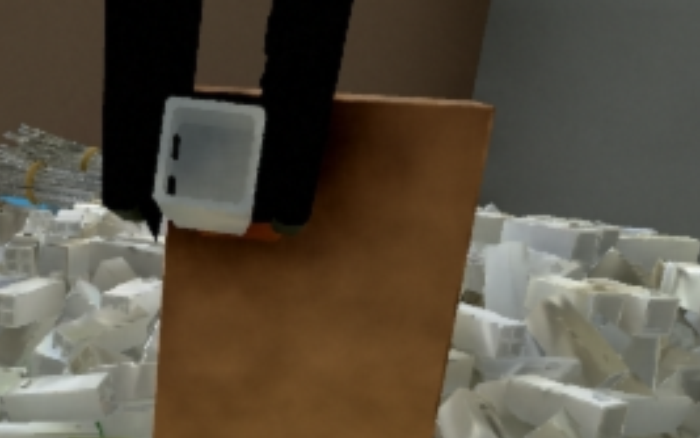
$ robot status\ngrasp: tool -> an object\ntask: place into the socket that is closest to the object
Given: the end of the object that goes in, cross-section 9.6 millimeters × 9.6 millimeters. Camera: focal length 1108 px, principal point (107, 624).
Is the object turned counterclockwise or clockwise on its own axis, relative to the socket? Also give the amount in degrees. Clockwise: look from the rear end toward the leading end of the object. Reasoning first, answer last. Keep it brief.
Across its leading end, its midline runs from (178, 187) to (251, 196)
Matched to the socket, that would run from (177, 189) to (252, 194)
So it's rolled about 3° clockwise
Answer: clockwise, 3°
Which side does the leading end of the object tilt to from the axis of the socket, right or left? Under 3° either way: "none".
none
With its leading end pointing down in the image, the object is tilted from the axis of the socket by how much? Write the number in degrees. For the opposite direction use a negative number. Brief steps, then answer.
Leading end at (214, 192)
20 mm back along its center line: (210, 165)
If it were straight, that would be at (201, 213)
The difference has a component of 47.8 px up in the image
At about 10.48 px/mm, that's 47.8 / 10.48 = 4.6 mm
Its rear end leans asin(4.6 / 20) = 13° that way, so its leading end points down in the image
Answer: +13
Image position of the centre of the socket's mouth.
(242, 194)
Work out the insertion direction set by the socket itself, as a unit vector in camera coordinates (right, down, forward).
[0.15, -0.45, 0.88]
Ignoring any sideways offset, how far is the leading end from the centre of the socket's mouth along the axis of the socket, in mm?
Hard to tell from nearly end-on: roughly 0 to 10 mm. A side view would settle it.
